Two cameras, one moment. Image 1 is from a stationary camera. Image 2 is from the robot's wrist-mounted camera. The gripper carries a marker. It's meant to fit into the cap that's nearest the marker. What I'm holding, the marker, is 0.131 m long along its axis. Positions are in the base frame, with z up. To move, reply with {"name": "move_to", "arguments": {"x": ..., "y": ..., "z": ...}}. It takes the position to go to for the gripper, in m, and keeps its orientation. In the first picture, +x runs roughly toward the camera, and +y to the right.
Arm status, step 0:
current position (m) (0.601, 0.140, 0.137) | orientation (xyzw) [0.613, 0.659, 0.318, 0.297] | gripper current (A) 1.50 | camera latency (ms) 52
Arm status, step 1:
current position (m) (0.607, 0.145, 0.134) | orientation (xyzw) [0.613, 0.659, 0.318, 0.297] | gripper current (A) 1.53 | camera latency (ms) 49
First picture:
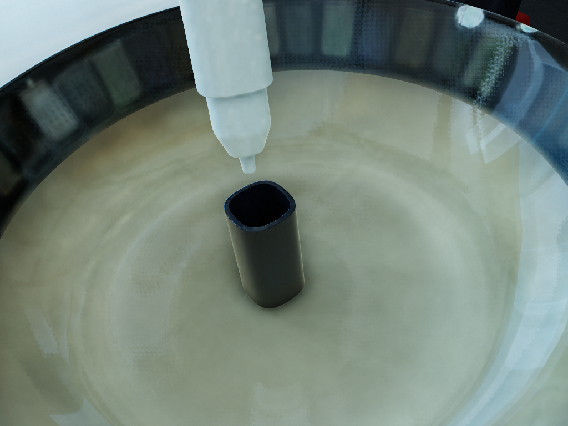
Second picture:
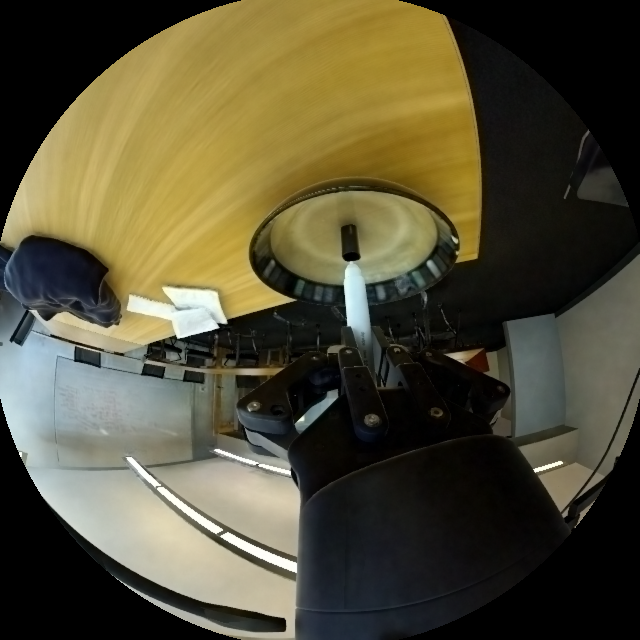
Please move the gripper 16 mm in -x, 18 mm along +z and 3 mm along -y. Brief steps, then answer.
Now at (0.607, 0.145, 0.134)
Move by (-0.016, -0.003, 0.018)
x: 0.607 - 0.016 = 0.591
y: 0.145 - 0.003 = 0.142
z: 0.134 + 0.018 = 0.152
Answer: {"name": "move_to", "arguments": {"x": 0.591, "y": 0.142, "z": 0.152}}

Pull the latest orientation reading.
[0.613, 0.659, 0.318, 0.297]

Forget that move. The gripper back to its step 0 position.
{"name": "move_to", "arguments": {"x": 0.601, "y": 0.140, "z": 0.137}}

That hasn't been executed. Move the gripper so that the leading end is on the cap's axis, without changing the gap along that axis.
{"name": "move_to", "arguments": {"x": 0.611, "y": 0.146, "z": 0.134}}
